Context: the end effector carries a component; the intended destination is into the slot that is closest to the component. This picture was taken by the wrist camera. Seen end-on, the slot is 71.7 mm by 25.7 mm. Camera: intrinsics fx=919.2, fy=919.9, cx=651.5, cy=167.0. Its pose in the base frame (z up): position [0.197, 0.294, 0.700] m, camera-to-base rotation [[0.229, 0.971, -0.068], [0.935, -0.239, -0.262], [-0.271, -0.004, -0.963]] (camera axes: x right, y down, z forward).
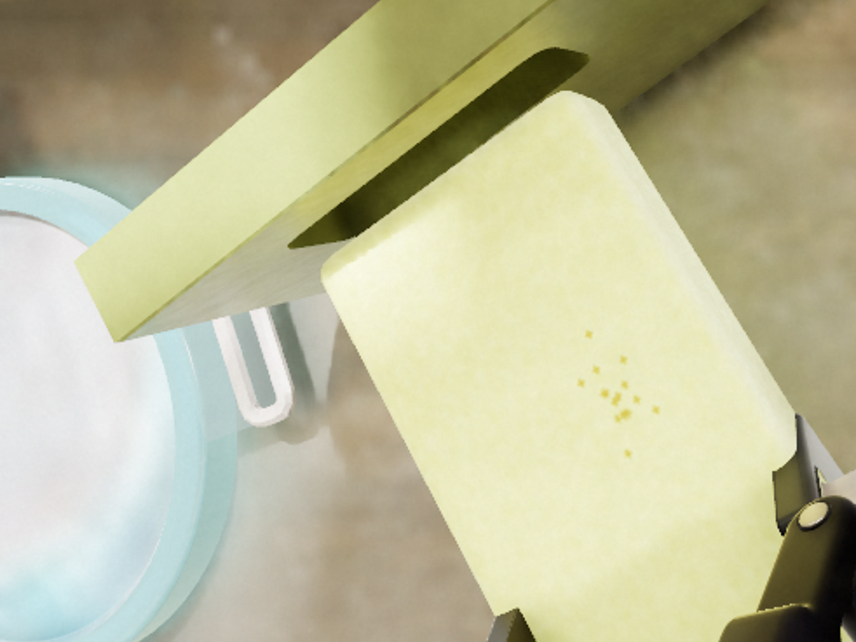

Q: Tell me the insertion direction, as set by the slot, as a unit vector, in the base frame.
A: [-0.94, -0.33, 0.00]
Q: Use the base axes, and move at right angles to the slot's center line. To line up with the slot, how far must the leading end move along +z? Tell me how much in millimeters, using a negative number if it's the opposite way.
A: 6
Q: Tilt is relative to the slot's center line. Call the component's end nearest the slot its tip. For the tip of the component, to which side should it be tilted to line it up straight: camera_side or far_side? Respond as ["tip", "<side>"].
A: ["tip", "camera_side"]
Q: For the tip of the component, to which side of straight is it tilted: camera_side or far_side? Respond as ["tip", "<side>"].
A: ["tip", "far_side"]
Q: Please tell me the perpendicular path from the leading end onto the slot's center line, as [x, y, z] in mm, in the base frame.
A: [-0.8, 2.3, 6.1]
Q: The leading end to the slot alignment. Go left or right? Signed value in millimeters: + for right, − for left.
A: 0
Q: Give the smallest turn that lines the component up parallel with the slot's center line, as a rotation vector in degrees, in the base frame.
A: [-1, 3, -1]
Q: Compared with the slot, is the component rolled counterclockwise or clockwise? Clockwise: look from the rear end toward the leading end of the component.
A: Clockwise
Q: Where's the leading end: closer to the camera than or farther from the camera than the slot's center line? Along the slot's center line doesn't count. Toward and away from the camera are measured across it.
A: Farther
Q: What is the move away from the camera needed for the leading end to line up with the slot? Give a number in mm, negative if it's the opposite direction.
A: -7
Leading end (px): (455, 178)
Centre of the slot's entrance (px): (439, 153)
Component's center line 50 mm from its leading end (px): (574, 388)
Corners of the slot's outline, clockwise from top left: (277, 251), (544, 44), (598, 56), (356, 238)
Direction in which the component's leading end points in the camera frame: [-0.52, -0.83, 0.21]
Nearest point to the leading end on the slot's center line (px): (450, 172)
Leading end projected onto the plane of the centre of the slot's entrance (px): (444, 160)
